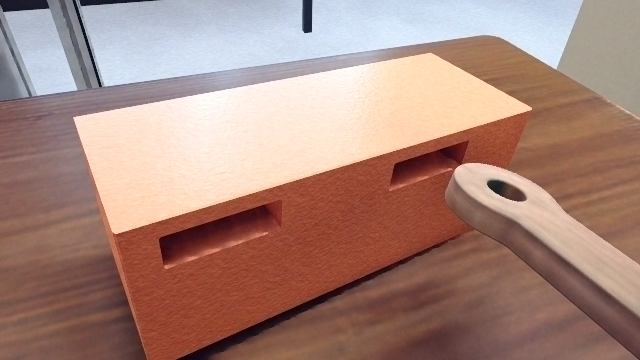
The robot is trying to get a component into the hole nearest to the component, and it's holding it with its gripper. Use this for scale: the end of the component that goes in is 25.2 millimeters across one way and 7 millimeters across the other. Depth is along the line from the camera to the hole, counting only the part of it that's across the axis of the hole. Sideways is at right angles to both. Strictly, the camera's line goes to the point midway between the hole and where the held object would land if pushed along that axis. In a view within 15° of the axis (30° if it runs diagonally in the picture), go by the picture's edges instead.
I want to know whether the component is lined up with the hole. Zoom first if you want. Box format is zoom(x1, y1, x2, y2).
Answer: zoom(290, 10, 640, 360)
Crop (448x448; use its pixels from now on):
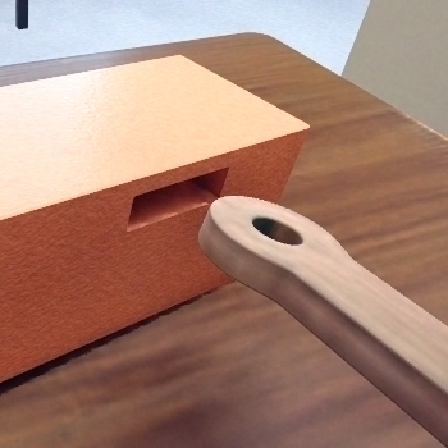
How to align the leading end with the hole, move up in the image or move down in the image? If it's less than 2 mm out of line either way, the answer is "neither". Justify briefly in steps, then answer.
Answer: Leading end at x=223, y=209, hole at x=179, y=198
Gap along the axis ≈ 10.5 mm
Pushed straight in, it lands at x=188, y=183
Its miss has a component of 17.7 px up in the image
Scale that way ≈ 4.71 px/mm
Offset = 17.7 / 4.71 = 3.8 mm
So: Down
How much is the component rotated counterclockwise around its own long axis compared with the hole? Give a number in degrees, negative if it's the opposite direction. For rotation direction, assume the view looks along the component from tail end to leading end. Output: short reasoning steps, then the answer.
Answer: Across its leading end, its midline runs from x=217, y=224 to x=230, y=194
Matched to the hole, that would run from x=219, y=223 to x=227, y=195
So it's rolled about 11° clockwise
So: -11
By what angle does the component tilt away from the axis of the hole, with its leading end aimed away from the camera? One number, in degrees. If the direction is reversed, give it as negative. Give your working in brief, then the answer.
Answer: Leading end at x=223, y=209
30 mm back along its center line: x=346, y=304
If it were straight, that would be at x=352, y=306
The difference has a component of 4.9 px towards the camera
At about 1.69 px/mm, that's 4.9 / 1.69 = 2.9 mm
Its tail end leans asin(2.9 / 30) = 6° that way, so its leading end points away from the camera
So: 6
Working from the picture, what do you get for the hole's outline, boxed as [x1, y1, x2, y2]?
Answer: [125, 166, 229, 232]
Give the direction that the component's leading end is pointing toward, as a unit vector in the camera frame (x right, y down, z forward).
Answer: [-0.45, -0.53, 0.72]
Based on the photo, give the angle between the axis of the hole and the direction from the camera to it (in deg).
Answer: 58 degrees
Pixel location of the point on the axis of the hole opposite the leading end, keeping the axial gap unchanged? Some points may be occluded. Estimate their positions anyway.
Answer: x=213, y=225
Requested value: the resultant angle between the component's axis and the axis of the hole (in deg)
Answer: 6 degrees
